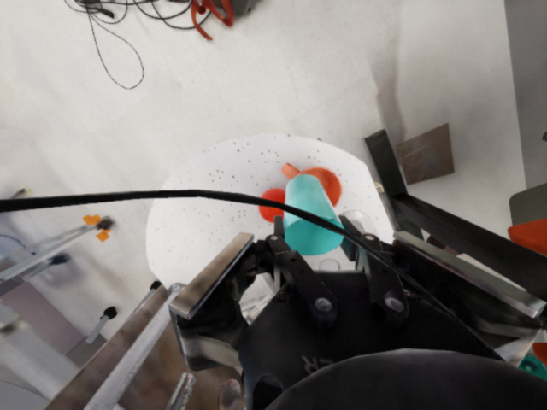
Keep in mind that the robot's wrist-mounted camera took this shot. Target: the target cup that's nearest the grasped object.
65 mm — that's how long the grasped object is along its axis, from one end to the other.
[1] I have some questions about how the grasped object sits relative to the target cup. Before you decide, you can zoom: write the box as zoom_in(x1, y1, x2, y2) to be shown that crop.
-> zoom_in(250, 100, 390, 240)
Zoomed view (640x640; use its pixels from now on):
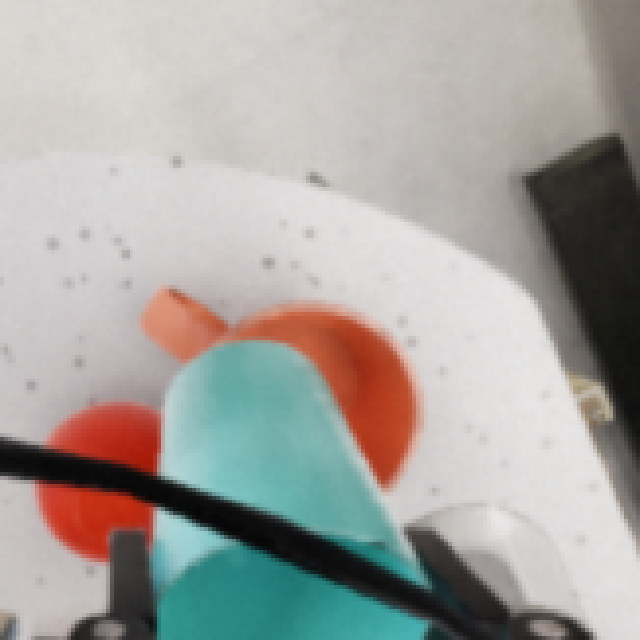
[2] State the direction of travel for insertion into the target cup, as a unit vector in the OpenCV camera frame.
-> [0.11, -0.33, 0.94]
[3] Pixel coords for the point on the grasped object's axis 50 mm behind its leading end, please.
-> [274, 566]
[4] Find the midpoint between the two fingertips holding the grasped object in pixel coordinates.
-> [265, 562]
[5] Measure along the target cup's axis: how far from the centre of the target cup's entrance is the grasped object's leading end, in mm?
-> Unclear at this size: about 1 to 23 mm. A closer look would help.
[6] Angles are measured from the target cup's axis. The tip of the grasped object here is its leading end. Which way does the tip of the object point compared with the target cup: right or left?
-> Left
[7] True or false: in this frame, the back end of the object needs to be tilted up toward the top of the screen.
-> True
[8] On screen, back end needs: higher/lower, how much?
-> Higher, 22°
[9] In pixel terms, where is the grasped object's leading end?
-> [245, 406]
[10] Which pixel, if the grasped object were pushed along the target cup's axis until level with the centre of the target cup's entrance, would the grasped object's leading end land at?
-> [242, 392]
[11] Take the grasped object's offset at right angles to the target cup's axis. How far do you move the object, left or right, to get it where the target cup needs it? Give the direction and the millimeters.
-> 15 mm right
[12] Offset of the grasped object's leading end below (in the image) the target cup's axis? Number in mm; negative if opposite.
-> -7
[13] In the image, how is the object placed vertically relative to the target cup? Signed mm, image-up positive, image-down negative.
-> +7 mm
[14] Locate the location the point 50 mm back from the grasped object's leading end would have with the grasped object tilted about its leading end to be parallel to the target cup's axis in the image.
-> [258, 477]
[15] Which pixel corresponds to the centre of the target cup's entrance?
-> [301, 421]
